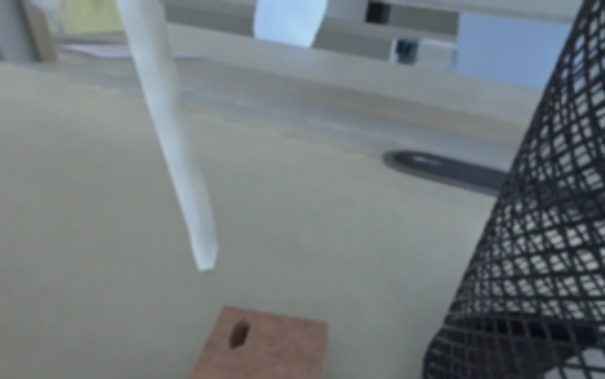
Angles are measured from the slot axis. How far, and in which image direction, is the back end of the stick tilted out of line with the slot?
10° to the left
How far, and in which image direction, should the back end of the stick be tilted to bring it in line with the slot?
10° to the right
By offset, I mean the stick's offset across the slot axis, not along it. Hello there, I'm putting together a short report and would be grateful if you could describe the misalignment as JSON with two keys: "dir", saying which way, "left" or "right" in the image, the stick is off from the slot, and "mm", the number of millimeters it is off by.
{"dir": "left", "mm": 4.8}
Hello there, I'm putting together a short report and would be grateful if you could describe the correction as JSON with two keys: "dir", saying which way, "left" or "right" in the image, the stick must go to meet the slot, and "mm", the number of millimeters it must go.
{"dir": "right", "mm": 4.8}
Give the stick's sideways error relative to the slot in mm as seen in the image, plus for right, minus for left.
-4.8 mm
